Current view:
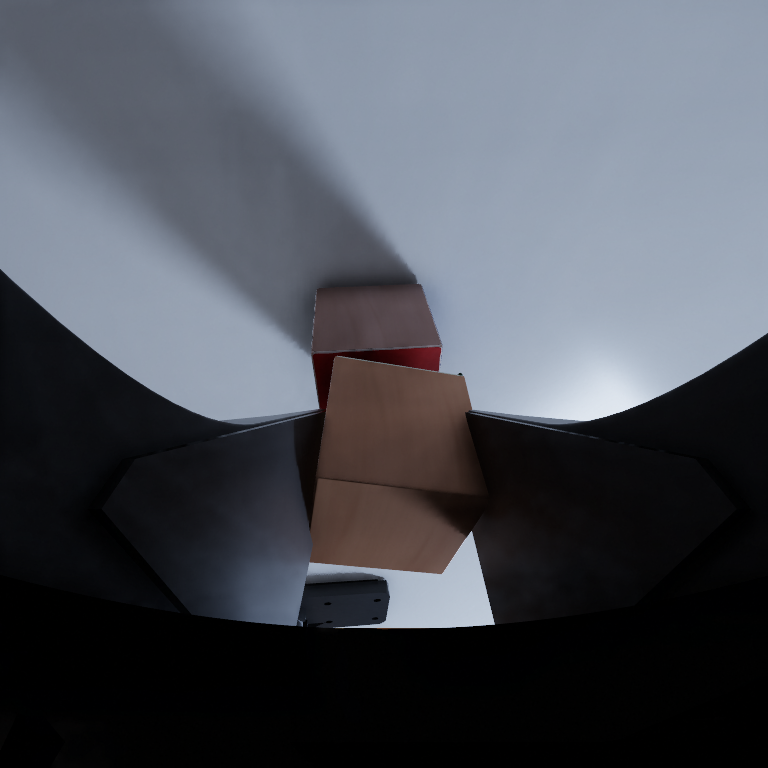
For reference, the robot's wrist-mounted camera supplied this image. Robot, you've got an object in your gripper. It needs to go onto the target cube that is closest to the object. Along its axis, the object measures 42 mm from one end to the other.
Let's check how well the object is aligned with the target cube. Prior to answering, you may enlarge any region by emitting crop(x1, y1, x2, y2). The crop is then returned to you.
crop(260, 270, 540, 550)
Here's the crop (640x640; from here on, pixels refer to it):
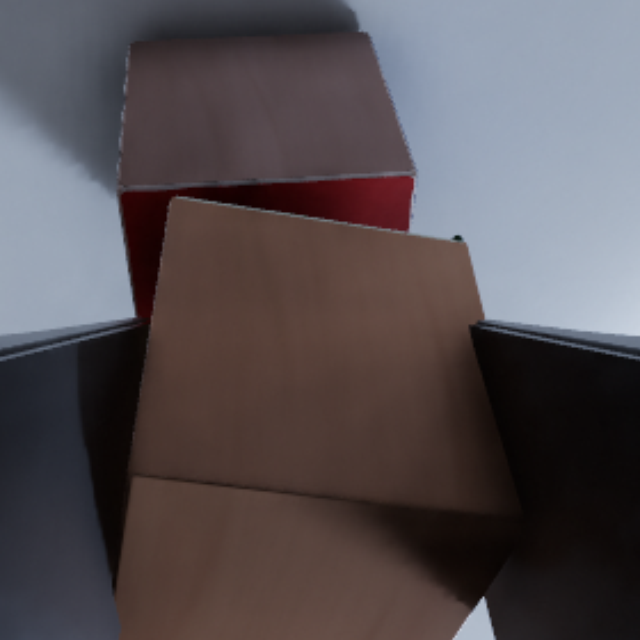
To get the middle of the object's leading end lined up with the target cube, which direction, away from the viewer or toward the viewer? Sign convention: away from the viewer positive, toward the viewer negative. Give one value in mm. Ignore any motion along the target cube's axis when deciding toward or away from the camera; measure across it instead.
0.2
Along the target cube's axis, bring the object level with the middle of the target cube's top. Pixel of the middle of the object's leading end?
(288, 288)
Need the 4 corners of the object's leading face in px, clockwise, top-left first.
(171, 186), (469, 233), (387, 423), (141, 392)
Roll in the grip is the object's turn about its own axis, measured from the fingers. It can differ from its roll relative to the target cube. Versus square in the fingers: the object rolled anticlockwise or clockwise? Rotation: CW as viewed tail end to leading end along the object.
Clockwise
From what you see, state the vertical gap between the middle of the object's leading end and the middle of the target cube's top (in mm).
6.3
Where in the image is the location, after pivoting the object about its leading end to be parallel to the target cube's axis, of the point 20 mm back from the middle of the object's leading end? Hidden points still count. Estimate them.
(308, 432)
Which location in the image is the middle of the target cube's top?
(270, 292)
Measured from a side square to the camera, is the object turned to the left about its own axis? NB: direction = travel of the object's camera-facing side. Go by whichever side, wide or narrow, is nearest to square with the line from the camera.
No
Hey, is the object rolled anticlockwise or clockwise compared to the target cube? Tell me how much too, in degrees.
11 degrees clockwise
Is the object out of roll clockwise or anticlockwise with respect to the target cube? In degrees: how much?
11 degrees clockwise
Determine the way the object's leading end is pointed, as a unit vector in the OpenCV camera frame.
[0.00, -0.65, 0.76]
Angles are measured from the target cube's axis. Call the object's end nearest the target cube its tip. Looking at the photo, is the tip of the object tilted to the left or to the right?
To the right.
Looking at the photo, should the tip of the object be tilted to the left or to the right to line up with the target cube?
To the left.
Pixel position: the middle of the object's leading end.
(292, 319)
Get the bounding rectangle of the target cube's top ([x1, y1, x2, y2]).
[113, 170, 420, 393]
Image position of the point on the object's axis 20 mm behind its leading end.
(294, 432)
